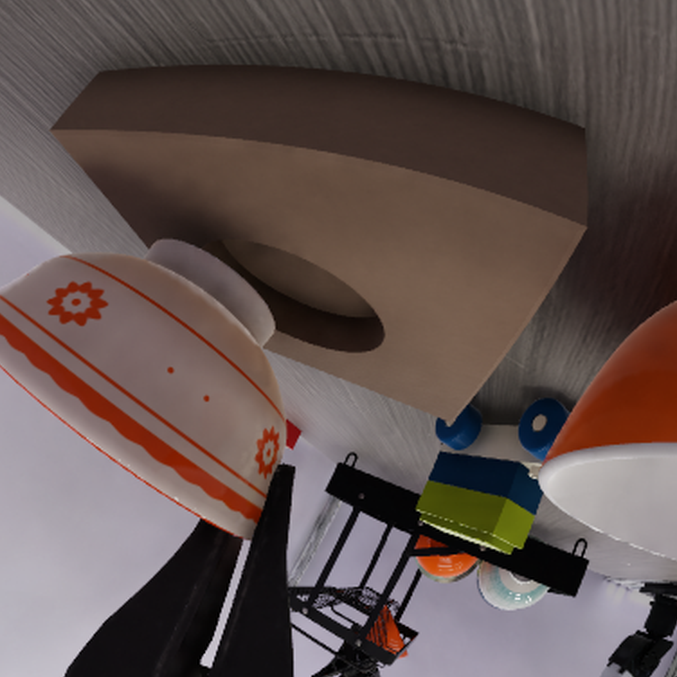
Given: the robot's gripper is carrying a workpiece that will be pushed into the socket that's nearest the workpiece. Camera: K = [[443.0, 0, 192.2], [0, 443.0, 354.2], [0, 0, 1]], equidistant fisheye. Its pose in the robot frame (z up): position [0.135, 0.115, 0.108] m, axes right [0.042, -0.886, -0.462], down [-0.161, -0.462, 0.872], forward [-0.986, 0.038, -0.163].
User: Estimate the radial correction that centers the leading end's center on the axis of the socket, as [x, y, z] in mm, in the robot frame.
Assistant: [-2.6, -25.3, 0.0]

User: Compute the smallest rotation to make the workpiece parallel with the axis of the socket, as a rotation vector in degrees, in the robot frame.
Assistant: [8, -2, 0]

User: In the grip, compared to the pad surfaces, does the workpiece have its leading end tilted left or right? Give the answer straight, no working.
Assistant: right

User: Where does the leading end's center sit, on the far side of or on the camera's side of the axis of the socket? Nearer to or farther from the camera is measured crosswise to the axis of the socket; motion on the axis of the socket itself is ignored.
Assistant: camera's side

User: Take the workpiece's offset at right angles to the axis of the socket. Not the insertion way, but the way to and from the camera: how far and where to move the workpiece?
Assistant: 3.1 mm farther from the camera

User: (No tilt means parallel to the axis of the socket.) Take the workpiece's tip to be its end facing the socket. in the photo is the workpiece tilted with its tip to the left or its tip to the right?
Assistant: right

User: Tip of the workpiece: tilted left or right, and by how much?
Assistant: Right by 8°

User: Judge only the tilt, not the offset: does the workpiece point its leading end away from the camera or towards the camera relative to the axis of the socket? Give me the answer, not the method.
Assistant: away

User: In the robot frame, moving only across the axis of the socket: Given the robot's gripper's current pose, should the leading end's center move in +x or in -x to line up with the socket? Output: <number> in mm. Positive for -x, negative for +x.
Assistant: 2.6

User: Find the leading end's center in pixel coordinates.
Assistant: (213, 288)

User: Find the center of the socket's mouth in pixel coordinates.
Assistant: (288, 302)

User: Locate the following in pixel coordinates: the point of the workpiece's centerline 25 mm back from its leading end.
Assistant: (169, 346)

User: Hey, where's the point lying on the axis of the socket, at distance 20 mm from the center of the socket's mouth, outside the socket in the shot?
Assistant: (264, 351)

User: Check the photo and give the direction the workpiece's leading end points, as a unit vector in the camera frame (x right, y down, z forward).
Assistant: [0.58, -0.79, 0.19]

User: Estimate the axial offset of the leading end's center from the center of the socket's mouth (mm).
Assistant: 9.4

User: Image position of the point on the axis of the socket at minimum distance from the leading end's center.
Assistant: (277, 325)

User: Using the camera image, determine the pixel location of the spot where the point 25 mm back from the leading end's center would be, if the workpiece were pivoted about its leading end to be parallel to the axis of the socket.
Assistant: (178, 353)

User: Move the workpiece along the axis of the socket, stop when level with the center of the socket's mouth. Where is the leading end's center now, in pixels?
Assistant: (225, 266)
